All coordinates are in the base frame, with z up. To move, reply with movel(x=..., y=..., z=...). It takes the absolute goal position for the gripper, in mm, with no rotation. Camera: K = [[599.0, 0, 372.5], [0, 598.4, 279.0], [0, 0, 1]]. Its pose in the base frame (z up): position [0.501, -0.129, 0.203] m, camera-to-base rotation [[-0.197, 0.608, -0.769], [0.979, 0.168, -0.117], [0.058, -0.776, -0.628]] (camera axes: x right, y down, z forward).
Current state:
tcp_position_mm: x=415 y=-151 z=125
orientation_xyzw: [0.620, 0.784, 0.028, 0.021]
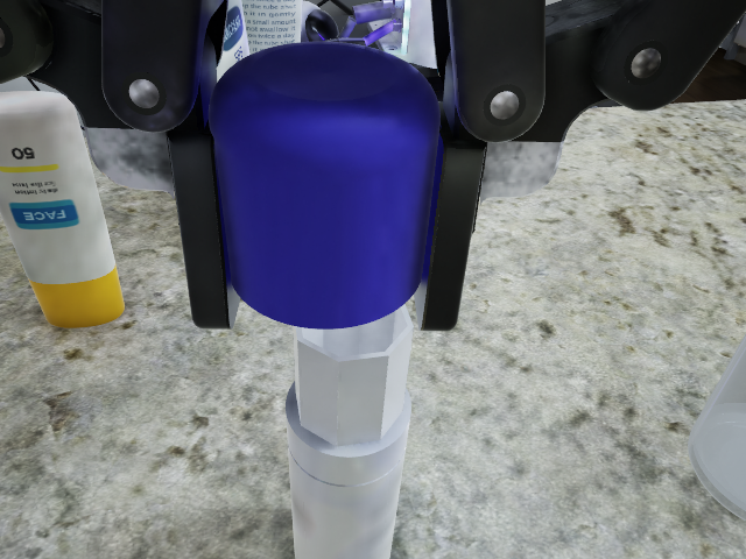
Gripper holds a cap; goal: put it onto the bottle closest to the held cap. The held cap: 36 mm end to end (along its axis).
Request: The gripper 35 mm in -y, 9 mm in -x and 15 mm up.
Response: movel(x=406, y=-186, z=140)
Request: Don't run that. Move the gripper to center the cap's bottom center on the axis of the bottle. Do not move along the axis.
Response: movel(x=395, y=-150, z=125)
